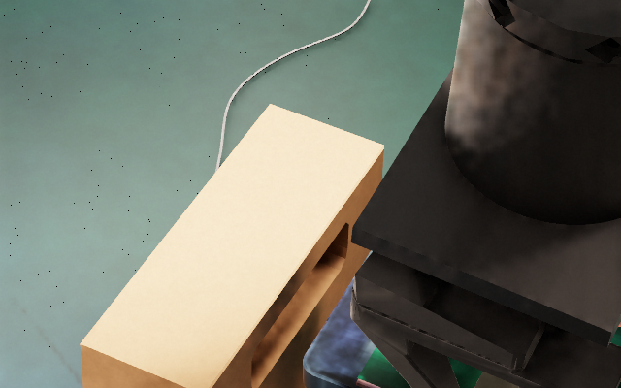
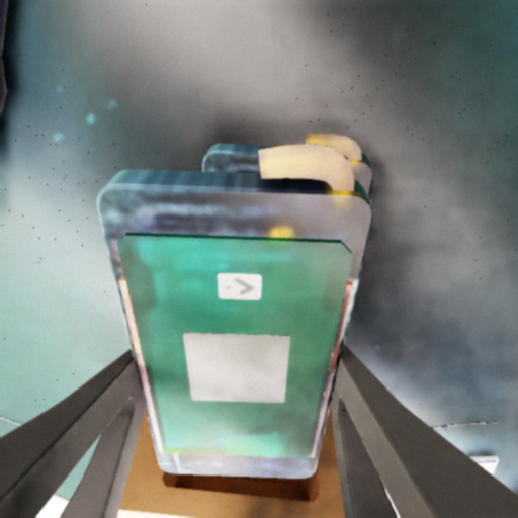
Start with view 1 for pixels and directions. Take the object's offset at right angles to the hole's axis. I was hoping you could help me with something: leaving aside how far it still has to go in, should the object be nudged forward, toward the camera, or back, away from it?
back
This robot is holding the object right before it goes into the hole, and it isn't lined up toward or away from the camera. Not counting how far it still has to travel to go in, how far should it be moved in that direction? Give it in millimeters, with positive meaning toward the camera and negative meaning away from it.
-1.6 mm
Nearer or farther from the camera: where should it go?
farther
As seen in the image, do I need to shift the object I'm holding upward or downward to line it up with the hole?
downward
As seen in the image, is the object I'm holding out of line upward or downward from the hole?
upward
